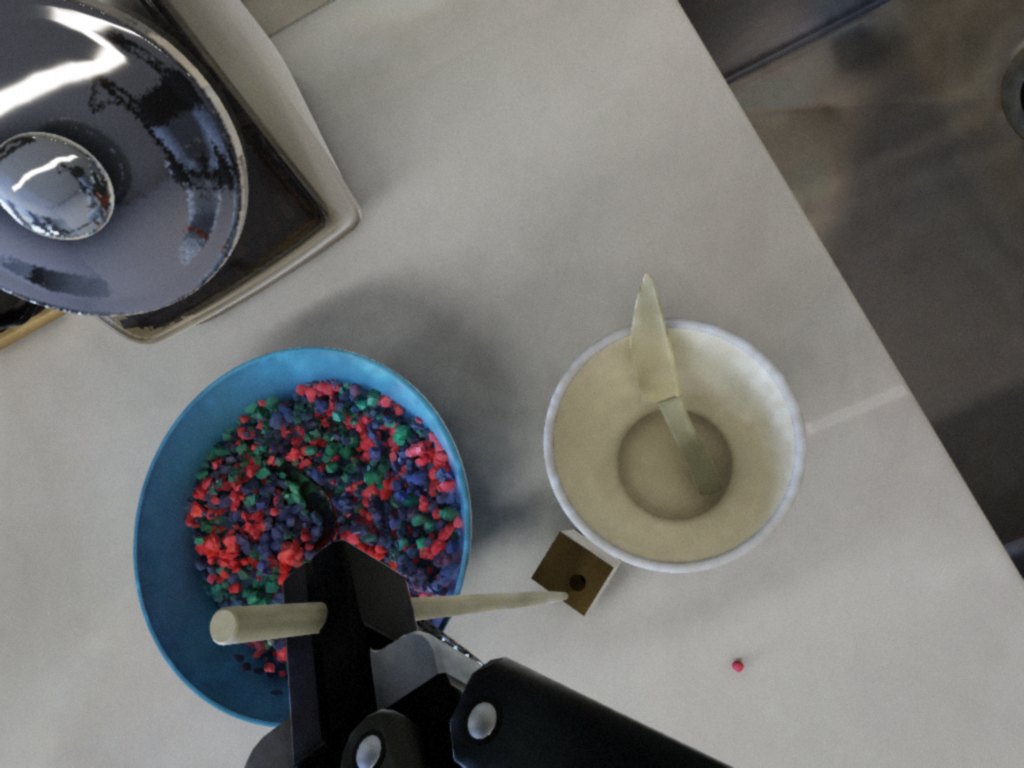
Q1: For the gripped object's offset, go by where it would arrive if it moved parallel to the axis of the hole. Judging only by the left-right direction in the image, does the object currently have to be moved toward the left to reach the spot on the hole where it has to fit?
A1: No
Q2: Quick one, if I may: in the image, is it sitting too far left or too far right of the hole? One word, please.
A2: left
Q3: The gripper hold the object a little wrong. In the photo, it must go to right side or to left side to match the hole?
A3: Right side
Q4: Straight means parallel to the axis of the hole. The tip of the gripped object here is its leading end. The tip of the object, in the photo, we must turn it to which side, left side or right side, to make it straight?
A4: left
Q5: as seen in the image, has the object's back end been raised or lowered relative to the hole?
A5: it's been raised.
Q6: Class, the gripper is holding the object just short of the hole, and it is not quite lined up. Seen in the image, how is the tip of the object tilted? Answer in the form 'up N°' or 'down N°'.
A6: down 5°
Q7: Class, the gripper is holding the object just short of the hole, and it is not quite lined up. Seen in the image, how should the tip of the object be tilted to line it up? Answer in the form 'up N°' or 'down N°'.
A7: up 5°
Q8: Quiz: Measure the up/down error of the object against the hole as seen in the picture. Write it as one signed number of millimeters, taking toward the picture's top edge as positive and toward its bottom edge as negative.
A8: -5 mm
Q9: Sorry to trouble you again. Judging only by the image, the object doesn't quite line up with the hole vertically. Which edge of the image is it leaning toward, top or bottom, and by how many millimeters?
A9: Bottom, 5 mm
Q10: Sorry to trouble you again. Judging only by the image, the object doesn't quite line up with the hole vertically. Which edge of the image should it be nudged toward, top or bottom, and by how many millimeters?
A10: Top, 5 mm
